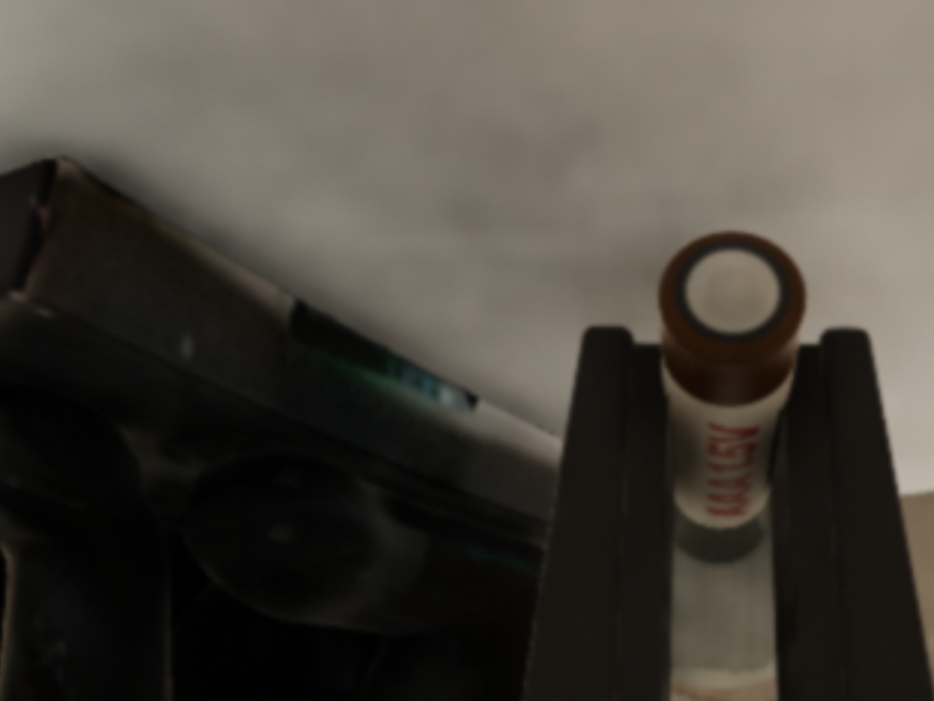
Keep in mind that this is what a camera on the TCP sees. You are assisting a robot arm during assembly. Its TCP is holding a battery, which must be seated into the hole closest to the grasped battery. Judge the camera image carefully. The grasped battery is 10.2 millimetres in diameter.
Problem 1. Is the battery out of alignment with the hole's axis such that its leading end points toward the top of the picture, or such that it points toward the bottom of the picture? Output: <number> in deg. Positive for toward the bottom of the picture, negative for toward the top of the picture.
+4

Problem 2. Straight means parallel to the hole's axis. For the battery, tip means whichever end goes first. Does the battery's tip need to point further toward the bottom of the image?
No

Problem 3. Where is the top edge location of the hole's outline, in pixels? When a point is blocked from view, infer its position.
(718, 462)

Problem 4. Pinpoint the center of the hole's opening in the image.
(717, 512)

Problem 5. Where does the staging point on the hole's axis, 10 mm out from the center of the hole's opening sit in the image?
(717, 493)

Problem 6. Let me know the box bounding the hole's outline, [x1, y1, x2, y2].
[665, 462, 770, 564]

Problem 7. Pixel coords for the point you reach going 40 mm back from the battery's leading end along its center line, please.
(731, 310)

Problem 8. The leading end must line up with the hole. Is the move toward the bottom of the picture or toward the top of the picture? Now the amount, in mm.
down, 2 mm

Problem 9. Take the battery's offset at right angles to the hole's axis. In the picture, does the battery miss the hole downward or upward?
It misses upward in the picture.

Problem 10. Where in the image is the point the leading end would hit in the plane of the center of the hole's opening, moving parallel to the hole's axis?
(720, 497)

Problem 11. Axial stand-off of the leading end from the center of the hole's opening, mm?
Unclear when looking along the axis: probably 0 to 13 mm. A look from the side would help.

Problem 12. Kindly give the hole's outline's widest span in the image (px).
105 px

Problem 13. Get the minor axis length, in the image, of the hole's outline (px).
100 px
